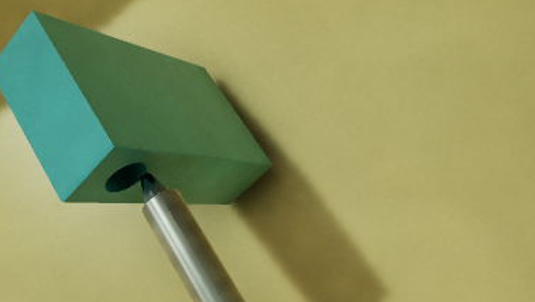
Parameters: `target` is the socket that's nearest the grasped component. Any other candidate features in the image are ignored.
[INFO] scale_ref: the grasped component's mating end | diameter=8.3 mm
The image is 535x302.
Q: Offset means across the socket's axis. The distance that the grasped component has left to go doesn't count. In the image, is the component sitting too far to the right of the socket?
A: Yes
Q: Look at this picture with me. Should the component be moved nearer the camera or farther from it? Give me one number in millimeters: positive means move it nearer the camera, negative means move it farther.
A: +2 mm
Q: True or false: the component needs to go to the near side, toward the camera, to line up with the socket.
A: True
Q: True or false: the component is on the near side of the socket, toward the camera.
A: False
